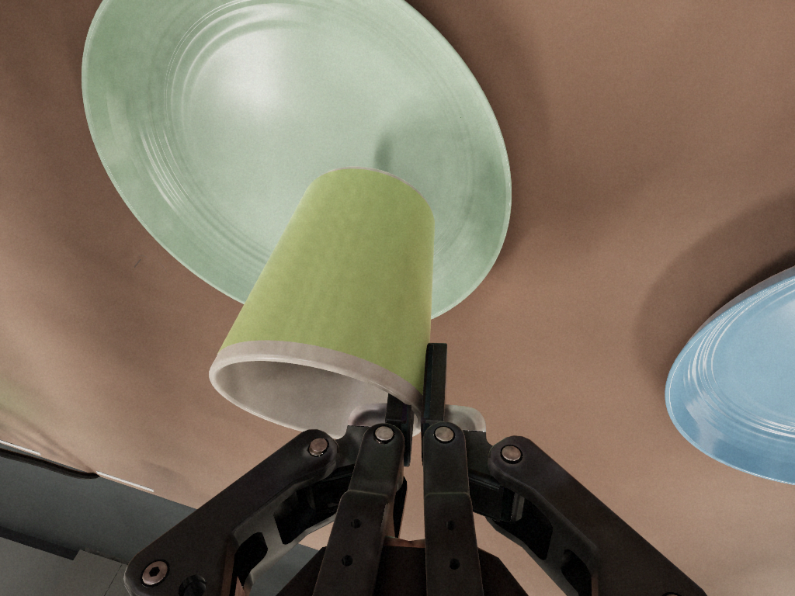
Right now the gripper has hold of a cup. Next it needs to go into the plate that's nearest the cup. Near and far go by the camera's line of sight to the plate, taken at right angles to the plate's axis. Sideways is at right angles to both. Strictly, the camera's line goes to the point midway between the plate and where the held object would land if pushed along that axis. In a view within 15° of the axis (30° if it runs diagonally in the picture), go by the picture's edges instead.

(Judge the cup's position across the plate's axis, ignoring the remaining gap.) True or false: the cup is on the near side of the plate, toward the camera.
True

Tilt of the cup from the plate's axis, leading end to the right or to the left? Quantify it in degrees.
left, 8 degrees

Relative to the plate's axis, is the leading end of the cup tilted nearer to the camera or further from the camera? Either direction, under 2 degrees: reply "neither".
nearer

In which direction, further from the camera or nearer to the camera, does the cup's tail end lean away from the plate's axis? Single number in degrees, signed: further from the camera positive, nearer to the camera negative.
9

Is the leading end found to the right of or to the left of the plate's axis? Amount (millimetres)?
right, 34 mm

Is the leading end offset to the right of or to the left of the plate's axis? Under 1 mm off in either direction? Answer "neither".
right
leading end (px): (370, 211)
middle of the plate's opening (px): (292, 193)
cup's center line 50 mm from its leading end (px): (343, 309)
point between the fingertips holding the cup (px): (422, 366)
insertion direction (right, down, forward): [0.23, -0.71, 0.66]
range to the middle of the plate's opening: 24.9 cm
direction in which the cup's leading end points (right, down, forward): [0.18, -0.84, 0.51]
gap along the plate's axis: 9 mm
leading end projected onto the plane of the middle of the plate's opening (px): (375, 199)
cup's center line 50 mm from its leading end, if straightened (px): (334, 292)
